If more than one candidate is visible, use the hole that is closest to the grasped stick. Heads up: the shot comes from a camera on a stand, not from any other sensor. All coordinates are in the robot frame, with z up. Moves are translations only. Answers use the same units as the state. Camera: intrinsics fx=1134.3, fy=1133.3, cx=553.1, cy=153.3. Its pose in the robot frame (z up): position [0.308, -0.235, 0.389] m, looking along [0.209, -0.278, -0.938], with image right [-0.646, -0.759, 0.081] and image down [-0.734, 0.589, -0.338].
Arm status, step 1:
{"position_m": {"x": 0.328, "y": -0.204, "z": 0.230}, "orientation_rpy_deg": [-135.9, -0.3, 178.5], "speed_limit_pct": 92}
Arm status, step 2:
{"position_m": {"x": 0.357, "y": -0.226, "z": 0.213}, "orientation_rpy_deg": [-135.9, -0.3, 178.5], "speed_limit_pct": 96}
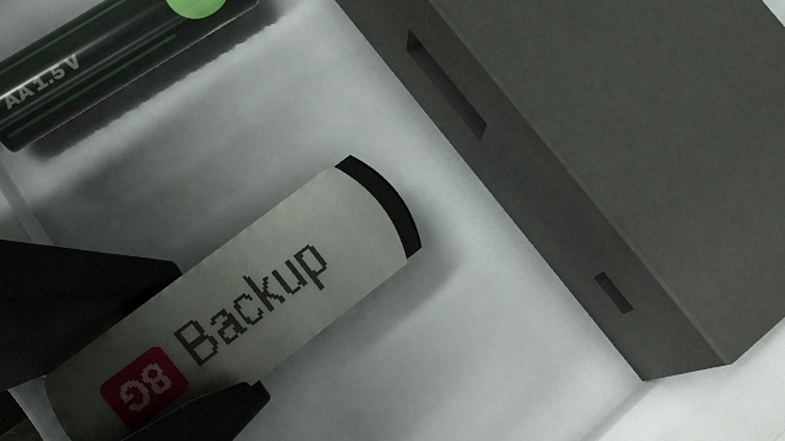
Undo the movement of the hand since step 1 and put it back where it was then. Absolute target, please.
{"x": 0.328, "y": -0.204, "z": 0.230}
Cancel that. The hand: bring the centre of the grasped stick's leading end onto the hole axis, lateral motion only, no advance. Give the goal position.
{"x": 0.365, "y": -0.226, "z": 0.218}
